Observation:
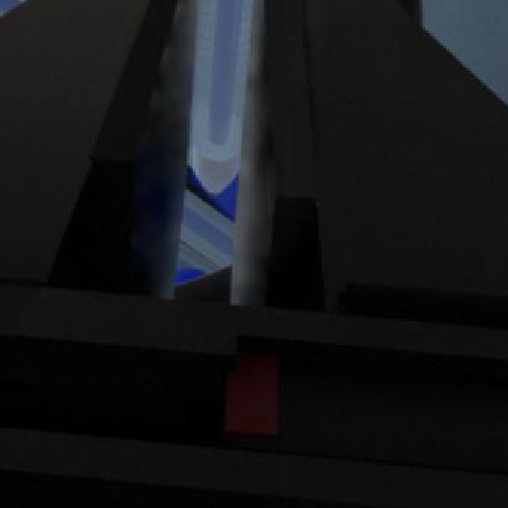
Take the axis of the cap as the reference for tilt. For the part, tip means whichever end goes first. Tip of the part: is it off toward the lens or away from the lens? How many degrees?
Away from the lens, 5°
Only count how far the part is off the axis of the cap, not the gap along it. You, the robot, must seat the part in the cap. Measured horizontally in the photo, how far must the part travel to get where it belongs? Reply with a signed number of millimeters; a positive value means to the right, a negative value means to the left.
-1 mm
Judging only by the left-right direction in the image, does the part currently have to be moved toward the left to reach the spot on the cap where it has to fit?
Yes
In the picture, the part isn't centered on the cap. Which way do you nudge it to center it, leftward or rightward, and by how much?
Leftward, 1 mm
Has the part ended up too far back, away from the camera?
Yes
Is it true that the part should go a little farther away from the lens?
No
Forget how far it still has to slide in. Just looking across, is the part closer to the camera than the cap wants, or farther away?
farther away
